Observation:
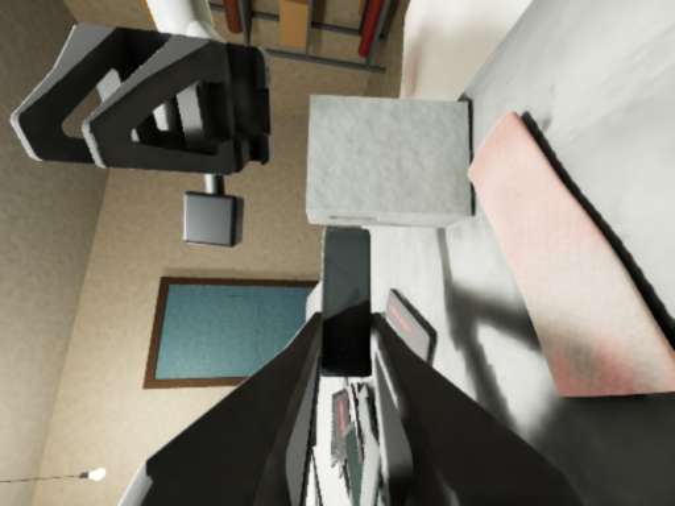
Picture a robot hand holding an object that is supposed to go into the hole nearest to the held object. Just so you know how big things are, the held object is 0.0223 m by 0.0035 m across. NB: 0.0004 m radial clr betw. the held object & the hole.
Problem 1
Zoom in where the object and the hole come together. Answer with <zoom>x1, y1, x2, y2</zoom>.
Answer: <zoom>270, 190, 490, 410</zoom>
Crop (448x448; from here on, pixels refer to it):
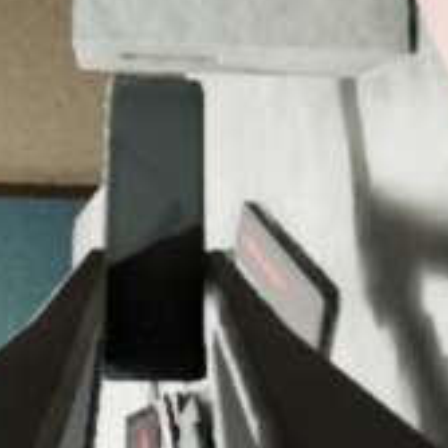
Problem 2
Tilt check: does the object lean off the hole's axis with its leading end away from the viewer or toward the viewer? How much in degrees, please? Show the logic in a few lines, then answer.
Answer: If it were straight, the object would be seen about 78° from end-on
It's seen about 68° from end-on
Its rear end leans 78 - 68 = 10° toward the viewer, so its leading end points away from the viewer
Answer: Away, 10°
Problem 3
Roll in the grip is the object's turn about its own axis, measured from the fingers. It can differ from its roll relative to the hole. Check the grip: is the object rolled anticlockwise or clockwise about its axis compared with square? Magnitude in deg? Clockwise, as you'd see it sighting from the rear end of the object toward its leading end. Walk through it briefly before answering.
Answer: Across its leading end, its midline runs from (109, 75) to (201, 80)
Square in the fingers, that would run from (109, 77) to (202, 78)
So it's rolled about 6° clockwise
Answer: Clockwise, 6°
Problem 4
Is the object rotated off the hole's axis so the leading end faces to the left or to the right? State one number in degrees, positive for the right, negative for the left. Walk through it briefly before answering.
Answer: Leading end at (155, 78)
50 mm back along its center line: (152, 301)
If it were straight, that would be at (151, 297)
The difference has a component of 1.8 px to the right
At about 4.63 px/mm, that's 1.8 / 4.63 = 0.4 mm
Its rear end leans asin(0.4 / 50) = 0° that way
Answer: 0
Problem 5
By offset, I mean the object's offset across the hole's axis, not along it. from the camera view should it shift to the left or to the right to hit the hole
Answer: to the right
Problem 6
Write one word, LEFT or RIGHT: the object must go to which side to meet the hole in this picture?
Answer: RIGHT
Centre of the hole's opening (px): (171, 57)
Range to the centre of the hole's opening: 13.0 cm
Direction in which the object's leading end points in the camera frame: [0.02, -0.96, 0.29]
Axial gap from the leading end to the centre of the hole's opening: 4.2 mm
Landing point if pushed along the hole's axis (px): (156, 60)
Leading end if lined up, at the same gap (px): (171, 75)
